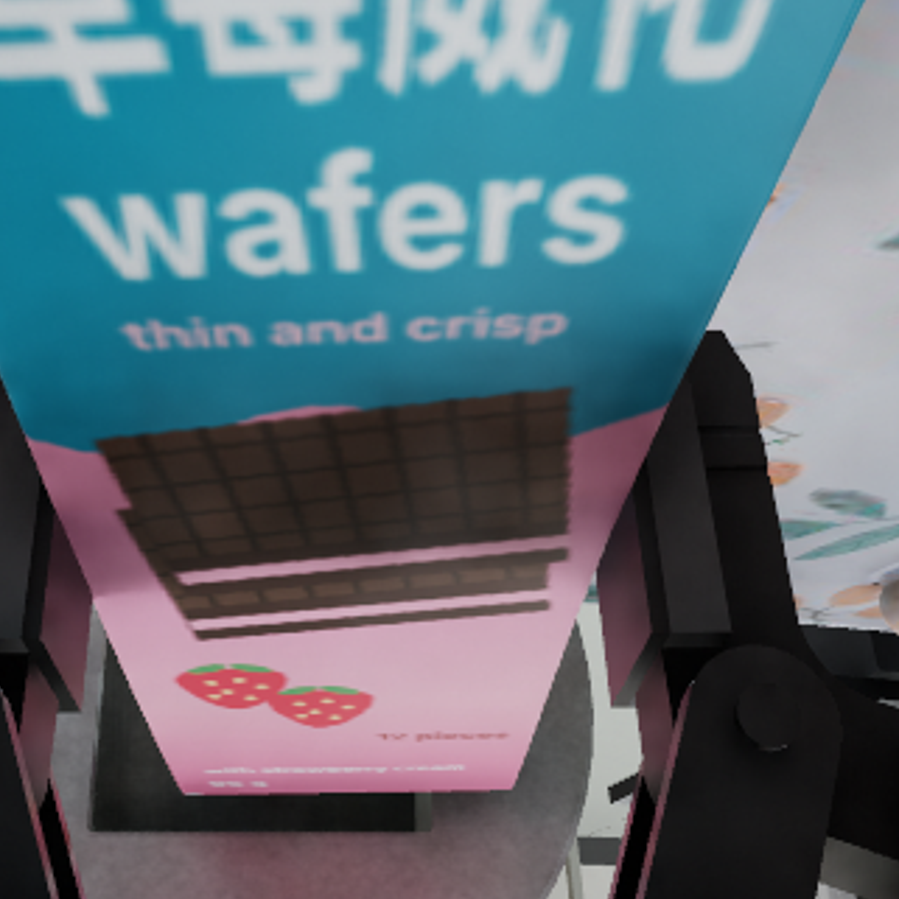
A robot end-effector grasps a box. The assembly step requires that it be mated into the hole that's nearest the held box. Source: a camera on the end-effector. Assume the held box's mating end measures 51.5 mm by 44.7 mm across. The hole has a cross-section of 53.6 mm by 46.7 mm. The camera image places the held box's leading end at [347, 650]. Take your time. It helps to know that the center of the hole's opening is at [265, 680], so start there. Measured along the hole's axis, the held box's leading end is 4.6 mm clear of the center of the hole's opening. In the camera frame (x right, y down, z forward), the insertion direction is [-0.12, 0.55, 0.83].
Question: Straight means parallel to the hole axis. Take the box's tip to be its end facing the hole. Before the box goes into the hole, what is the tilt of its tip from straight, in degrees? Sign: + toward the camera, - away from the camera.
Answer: -3°
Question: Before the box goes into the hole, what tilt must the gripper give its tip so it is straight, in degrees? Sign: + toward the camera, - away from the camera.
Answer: +3°
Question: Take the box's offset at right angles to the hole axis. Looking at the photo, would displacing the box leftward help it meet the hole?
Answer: Yes
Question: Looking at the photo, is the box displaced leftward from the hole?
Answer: No
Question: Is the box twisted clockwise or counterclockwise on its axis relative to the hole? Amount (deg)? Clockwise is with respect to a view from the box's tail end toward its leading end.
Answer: 0°
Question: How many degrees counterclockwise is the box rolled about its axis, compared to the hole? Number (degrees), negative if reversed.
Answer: 0
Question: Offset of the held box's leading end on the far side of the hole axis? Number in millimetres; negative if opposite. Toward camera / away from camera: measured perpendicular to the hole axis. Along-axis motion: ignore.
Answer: +7.5
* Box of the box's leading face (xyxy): [182, 519, 516, 796]
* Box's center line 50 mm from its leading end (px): [346, 537]
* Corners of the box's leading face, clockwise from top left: [195, 522], [497, 519], [516, 793], [182, 796]
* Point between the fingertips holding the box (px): [342, 349]
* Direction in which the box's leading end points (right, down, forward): [0.00, 0.54, 0.84]
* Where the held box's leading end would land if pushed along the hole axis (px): [344, 659]
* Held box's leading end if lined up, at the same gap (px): [267, 672]
